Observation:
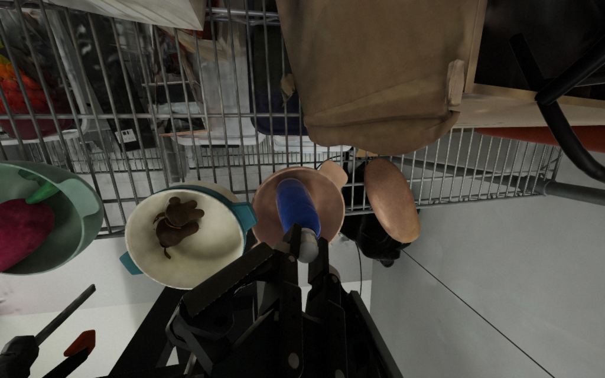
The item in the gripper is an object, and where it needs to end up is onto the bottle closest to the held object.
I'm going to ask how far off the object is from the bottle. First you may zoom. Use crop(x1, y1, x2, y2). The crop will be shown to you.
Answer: crop(260, 190, 360, 290)
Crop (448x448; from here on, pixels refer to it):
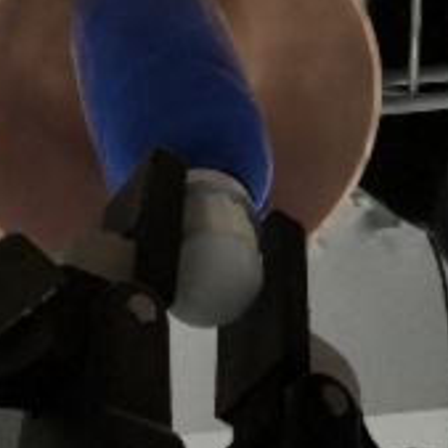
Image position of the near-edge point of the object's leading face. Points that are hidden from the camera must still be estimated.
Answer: (176, 172)
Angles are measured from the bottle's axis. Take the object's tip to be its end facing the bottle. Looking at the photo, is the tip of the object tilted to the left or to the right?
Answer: To the right.
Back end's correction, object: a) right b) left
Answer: a
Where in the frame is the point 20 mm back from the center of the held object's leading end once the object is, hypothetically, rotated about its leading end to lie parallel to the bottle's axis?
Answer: (217, 277)
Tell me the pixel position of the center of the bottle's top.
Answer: (210, 208)
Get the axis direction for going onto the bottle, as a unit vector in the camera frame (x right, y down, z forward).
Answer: [-0.18, -0.25, 0.95]
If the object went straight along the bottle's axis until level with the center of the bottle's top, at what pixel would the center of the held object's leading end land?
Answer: (193, 213)
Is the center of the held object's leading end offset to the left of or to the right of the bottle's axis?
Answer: Left
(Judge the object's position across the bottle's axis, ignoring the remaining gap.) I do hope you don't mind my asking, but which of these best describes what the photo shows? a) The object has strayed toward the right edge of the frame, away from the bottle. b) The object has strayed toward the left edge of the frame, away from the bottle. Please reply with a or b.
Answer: b
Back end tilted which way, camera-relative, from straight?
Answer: Toward the camera.
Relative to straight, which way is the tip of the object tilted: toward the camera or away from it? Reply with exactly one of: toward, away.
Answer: away
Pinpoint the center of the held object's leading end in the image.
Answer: (197, 224)
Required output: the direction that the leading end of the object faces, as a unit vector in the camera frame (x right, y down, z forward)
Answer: [-0.11, -0.17, 0.98]
